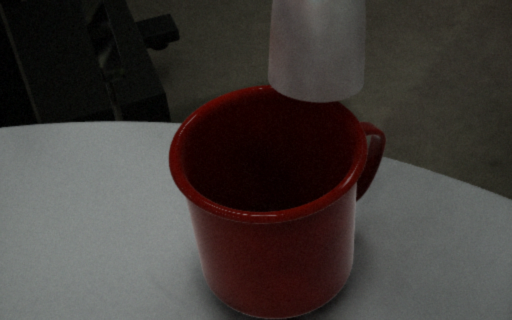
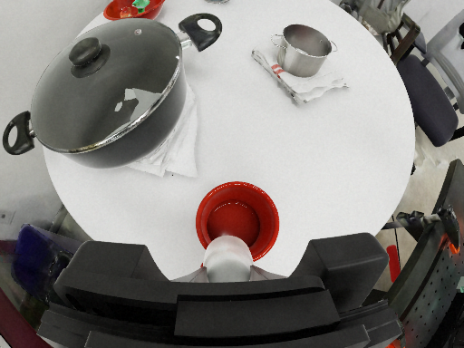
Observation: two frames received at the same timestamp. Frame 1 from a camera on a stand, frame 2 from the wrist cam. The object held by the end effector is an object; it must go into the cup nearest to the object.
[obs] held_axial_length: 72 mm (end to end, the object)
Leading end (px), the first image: (315, 80)
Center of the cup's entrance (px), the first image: (266, 145)
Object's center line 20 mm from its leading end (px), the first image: (318, 41)
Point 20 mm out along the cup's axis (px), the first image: (263, 112)
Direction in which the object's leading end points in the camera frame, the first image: [-0.02, 0.85, 0.53]
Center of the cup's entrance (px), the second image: (238, 222)
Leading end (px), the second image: (227, 257)
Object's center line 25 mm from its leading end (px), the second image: (228, 265)
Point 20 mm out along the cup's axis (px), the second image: (240, 221)
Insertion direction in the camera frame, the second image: [-0.06, 0.28, 0.96]
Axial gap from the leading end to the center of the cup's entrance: 13.3 mm
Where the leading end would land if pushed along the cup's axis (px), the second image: (227, 256)
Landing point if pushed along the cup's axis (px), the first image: (316, 102)
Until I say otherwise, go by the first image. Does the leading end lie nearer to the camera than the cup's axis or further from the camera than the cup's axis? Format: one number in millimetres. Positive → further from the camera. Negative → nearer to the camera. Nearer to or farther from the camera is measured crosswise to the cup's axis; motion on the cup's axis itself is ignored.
28.8
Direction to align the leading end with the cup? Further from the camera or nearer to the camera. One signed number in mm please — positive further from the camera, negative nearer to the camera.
-28.8
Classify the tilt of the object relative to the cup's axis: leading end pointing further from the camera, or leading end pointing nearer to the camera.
Nearer
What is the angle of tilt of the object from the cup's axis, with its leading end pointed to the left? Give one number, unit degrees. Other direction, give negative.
6
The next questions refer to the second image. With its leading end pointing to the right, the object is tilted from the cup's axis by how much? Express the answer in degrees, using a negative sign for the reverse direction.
1
